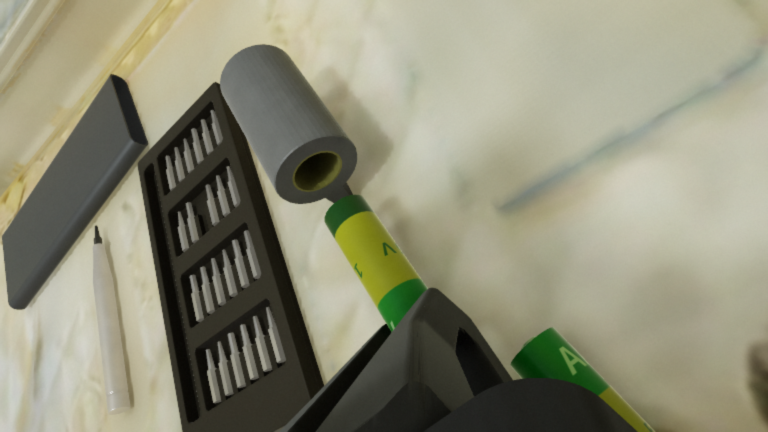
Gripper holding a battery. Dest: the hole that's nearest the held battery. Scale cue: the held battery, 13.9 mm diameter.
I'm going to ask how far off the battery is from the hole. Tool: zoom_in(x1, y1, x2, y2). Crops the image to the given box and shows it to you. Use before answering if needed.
zoom_in(250, 120, 500, 370)
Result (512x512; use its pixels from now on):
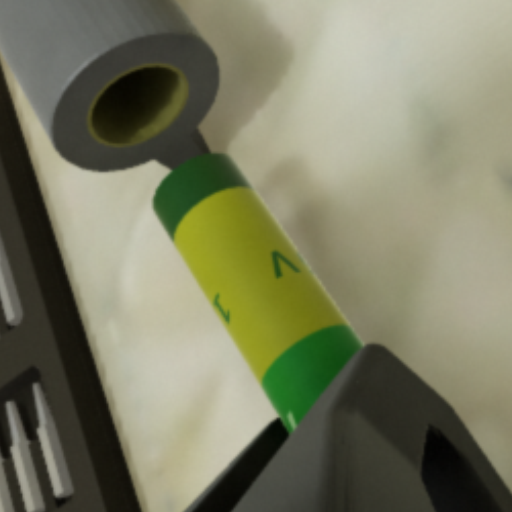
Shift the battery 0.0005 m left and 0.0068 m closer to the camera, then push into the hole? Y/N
Yes. It's already straight, so go ahead.
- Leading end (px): [194, 186]
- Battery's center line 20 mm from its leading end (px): [261, 288]
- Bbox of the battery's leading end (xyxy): [151, 150, 236, 219]
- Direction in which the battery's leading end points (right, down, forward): [-0.50, -0.70, 0.52]
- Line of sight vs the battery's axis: 55.6°
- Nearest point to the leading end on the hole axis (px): [176, 165]
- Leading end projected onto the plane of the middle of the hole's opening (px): [157, 128]
